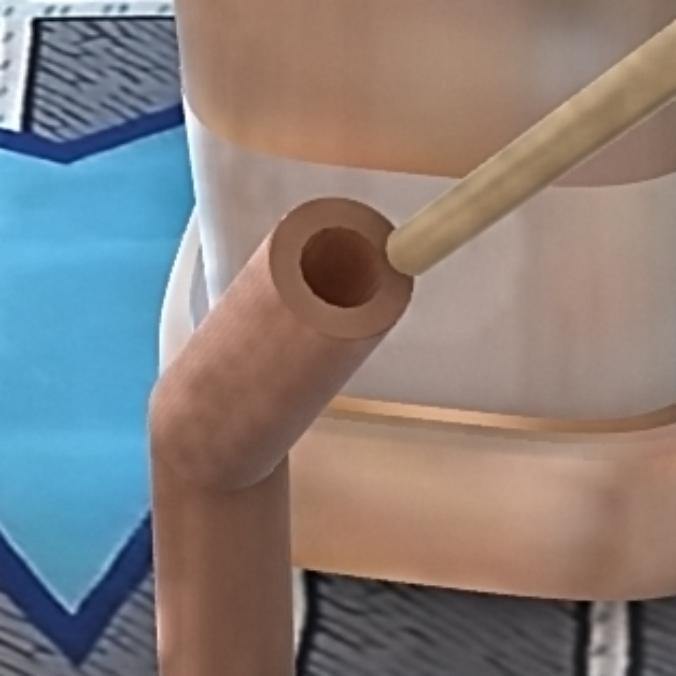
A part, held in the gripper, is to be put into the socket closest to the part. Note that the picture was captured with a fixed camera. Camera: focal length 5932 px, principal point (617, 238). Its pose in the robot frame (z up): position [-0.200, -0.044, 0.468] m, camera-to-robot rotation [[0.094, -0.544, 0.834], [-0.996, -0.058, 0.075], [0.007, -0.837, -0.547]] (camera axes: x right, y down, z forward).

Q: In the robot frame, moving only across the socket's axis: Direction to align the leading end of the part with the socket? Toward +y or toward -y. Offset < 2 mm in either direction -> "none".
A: +y
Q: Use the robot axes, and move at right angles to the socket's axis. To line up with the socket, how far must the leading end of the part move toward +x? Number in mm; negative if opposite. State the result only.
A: -3.7
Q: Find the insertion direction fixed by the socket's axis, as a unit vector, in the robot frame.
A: [0.47, 0.39, -0.79]
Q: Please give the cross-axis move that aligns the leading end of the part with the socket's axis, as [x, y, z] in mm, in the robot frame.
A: [-3.7, 6.2, 0.8]
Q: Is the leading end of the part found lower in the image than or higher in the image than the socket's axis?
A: higher
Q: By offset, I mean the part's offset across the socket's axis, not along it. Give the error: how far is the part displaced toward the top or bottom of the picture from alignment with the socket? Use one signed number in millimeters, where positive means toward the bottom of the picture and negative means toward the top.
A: -2.2 mm
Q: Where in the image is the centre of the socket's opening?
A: (342, 267)
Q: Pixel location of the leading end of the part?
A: (405, 254)
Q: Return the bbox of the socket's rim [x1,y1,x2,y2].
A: [300, 227, 383, 307]
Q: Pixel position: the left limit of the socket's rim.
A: (299, 261)
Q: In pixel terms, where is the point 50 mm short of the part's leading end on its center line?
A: (639, 86)
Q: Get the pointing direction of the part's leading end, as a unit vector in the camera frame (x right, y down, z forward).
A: [-0.51, 0.35, 0.79]
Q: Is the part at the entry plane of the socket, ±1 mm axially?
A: yes
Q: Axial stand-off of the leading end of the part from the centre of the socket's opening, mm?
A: 0.9 mm
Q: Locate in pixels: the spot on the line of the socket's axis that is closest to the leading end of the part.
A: (344, 264)
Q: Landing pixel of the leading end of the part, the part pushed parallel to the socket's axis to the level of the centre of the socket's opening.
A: (402, 257)
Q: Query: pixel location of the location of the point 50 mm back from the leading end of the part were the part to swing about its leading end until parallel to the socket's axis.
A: (558, 68)
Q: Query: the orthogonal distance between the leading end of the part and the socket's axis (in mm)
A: 7.3 mm
